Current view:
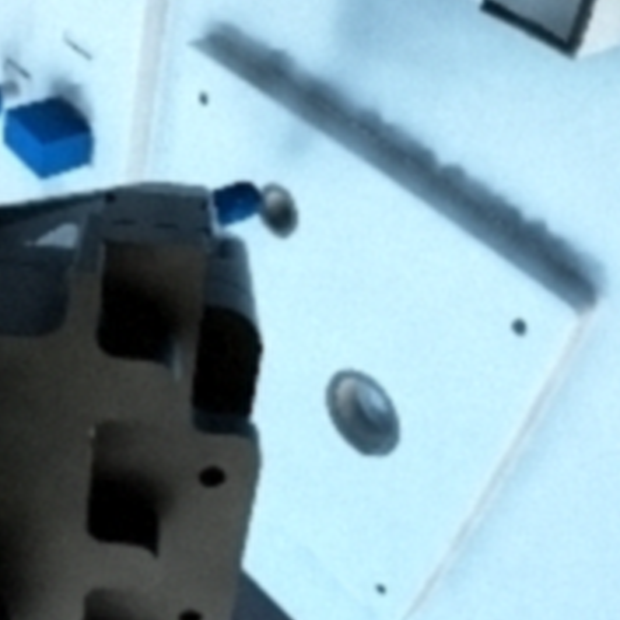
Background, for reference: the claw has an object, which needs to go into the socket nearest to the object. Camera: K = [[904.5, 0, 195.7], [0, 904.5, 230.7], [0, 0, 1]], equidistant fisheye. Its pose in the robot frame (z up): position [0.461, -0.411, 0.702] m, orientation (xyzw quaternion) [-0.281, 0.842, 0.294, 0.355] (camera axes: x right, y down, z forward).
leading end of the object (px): (247, 198)
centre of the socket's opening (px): (277, 211)
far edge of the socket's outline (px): (265, 215)
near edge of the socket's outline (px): (289, 206)
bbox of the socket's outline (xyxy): [263, 191, 291, 229]
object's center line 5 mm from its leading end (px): (232, 204)
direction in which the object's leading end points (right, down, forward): [0.67, -0.25, 0.69]
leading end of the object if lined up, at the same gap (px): (241, 225)
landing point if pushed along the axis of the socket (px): (284, 184)

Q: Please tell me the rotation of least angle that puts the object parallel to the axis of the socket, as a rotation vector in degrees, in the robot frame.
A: [-8, 4, 0]

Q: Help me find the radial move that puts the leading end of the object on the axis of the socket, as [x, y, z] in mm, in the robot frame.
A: [-1.2, 7.0, 0.0]

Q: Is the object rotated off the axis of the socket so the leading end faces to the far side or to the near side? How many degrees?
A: Can't tell exactly from this view: probably between 14° to the near side and 16° to the far side. I'd look again from closer, or from another side.

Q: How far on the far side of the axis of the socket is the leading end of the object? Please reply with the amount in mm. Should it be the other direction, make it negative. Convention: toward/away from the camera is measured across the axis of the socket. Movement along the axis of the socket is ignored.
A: -5.3

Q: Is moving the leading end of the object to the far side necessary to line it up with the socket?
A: yes

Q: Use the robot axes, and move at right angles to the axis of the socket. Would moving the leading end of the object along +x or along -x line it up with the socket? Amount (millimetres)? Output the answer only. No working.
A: -x, 1.2 mm
